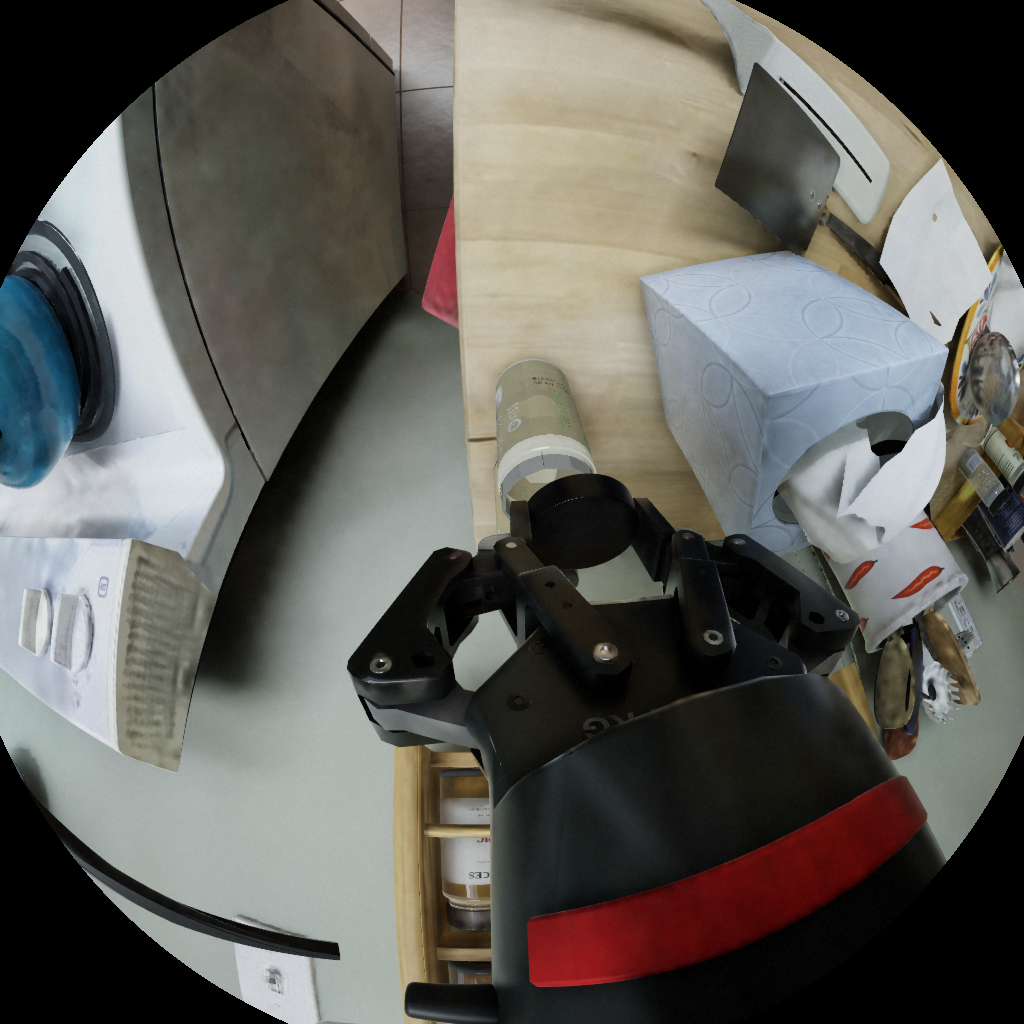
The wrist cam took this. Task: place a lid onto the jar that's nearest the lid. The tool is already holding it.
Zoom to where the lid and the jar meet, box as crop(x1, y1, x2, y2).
crop(430, 390, 720, 680)
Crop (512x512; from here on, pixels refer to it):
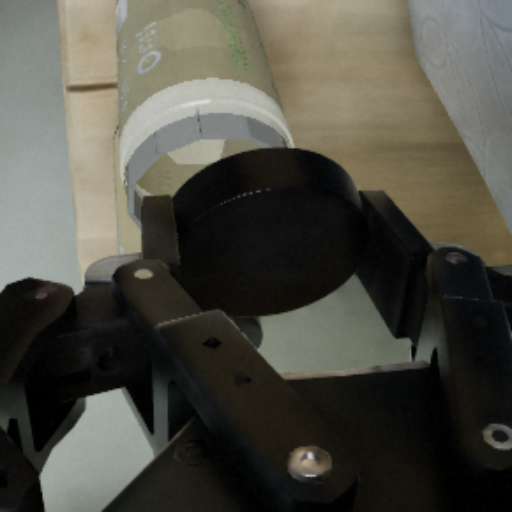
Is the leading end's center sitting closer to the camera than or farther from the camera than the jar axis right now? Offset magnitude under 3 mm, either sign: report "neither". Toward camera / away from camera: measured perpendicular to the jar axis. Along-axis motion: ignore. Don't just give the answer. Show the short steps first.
Leading end at [262, 220], jar at [213, 199]
Gap along the axis ≈ 5.8 mm
Pushed straight on, it lands at [258, 203]
Its miss has a component of 13.1 px farther from the camera
Scale that way ≈ 2.59 px/mm
Offset = 13.1 / 2.59 = 5.1 mm
Final answer: Farther
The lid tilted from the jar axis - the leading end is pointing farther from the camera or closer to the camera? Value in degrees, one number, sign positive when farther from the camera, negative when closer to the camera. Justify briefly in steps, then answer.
Leading end at [262, 220]
10 mm back along its center line: [269, 250]
If it were straight, that would be at [268, 251]
The difference has a component of 0.5 px closer to the camera
At about 2.47 px/mm, that's 0.5 / 2.47 = 0.2 mm
Its tail end leans asin(0.2 / 10) = 1° that way, so its leading end points farther from the camera
Final answer: 1
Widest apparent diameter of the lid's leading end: 198 px
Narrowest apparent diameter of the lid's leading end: 129 px
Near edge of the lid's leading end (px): [250, 148]
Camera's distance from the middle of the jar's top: 17.3 cm
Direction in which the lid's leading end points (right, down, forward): [-0.06, -0.73, 0.68]
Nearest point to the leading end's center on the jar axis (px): [216, 216]
